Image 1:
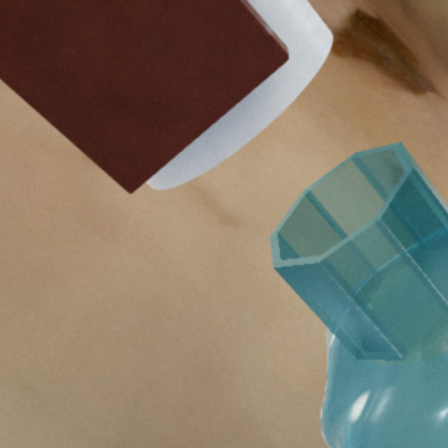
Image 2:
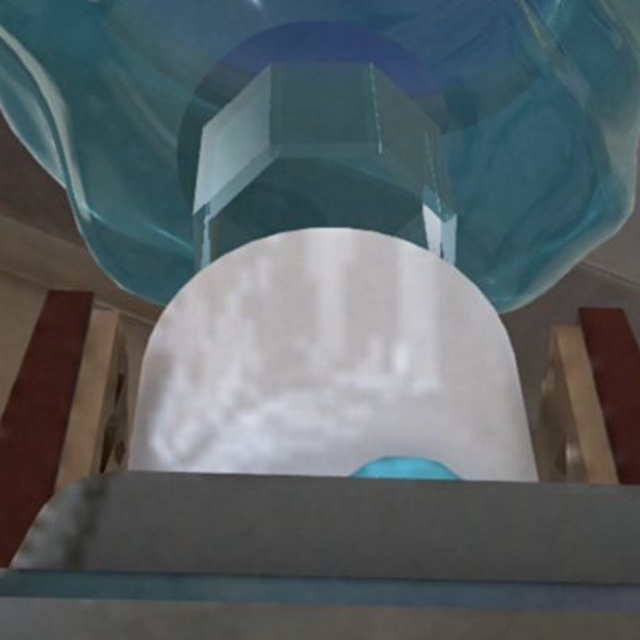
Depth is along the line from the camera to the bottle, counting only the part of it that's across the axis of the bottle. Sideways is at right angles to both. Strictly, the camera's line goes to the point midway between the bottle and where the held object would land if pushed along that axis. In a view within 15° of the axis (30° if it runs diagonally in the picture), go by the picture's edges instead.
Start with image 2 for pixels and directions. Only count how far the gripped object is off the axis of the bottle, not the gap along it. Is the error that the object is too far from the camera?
Yes
